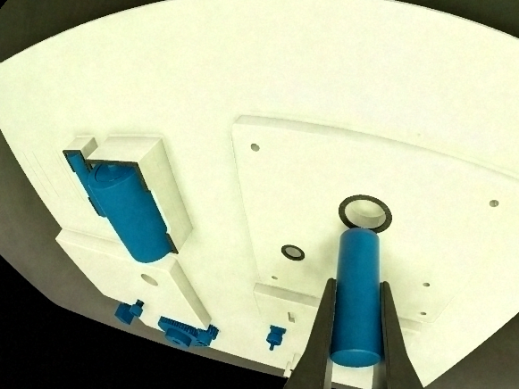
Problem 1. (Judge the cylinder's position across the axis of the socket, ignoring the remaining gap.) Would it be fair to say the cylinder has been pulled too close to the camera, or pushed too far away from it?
pushed
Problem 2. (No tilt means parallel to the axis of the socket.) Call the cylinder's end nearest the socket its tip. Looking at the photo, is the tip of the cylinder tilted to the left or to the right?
To the left.
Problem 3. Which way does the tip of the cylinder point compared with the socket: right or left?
Left
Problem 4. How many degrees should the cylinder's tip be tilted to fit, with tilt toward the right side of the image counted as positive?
10°
